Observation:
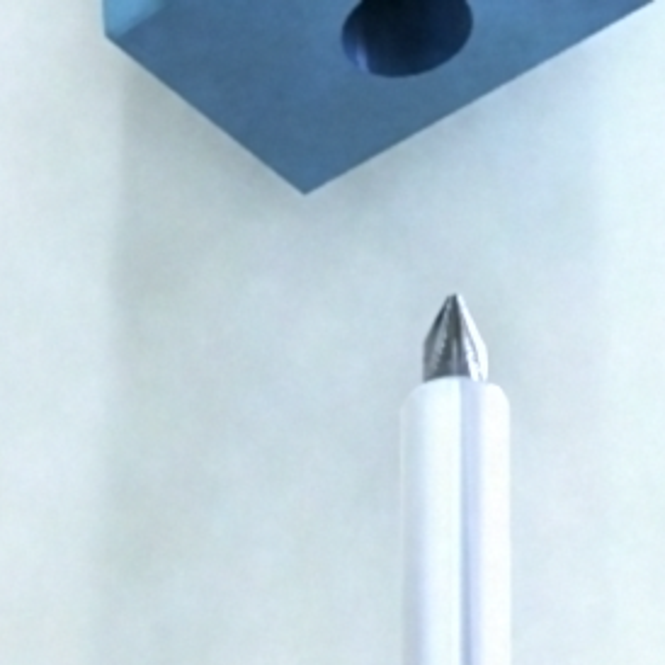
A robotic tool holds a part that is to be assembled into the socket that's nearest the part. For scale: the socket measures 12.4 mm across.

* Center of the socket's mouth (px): [406, 30]
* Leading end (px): [454, 296]
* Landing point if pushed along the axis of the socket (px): [433, 72]
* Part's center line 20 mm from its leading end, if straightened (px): [472, 492]
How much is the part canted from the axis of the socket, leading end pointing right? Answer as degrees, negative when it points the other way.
5
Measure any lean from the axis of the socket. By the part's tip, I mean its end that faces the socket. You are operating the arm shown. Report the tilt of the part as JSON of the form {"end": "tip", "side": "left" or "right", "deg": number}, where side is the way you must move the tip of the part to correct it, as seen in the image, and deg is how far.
{"end": "tip", "side": "left", "deg": 5}
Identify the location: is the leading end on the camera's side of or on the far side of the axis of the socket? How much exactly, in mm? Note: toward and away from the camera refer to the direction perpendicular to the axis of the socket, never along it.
6 mm to the far side
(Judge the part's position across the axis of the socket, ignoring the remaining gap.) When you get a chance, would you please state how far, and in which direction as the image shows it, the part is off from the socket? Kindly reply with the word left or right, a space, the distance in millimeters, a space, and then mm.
right 2 mm
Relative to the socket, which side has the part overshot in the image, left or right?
Right
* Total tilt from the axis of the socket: 5 deg
